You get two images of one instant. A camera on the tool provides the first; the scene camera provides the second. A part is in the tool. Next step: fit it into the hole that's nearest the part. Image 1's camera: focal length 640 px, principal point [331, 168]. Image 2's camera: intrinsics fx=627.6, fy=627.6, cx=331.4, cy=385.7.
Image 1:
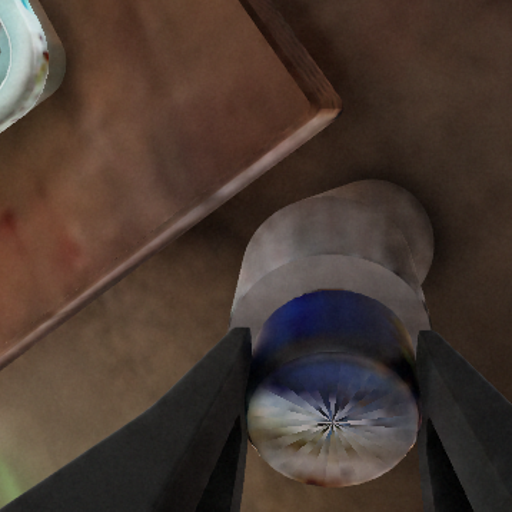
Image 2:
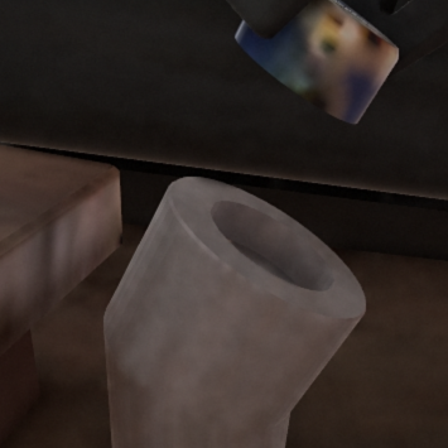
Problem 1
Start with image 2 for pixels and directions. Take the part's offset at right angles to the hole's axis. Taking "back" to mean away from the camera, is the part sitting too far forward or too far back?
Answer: too far back
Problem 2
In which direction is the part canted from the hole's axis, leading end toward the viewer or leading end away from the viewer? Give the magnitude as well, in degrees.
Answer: Away, 2 deg
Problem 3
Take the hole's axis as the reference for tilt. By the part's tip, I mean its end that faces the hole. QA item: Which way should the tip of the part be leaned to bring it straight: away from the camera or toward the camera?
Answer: The tip should be leaned 2° toward the camera.
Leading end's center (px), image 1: [333, 359]
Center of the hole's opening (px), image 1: [330, 345]
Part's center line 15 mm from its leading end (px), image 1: [333, 417]
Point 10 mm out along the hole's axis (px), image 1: [331, 372]
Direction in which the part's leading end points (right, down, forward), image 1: [0.00, -0.36, 0.93]
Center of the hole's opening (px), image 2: [274, 244]
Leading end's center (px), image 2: [298, 79]
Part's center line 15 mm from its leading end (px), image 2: [338, 9]
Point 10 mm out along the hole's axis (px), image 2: [298, 206]
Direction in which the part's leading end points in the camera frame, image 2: [-0.55, 0.69, 0.48]
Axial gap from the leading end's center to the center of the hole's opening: 29 mm
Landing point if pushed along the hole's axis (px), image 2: [231, 197]
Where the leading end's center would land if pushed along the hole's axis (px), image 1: [330, 280]
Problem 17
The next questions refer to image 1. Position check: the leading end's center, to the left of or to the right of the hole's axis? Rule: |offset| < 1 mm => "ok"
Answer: ok
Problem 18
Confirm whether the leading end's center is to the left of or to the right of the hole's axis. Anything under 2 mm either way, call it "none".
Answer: none
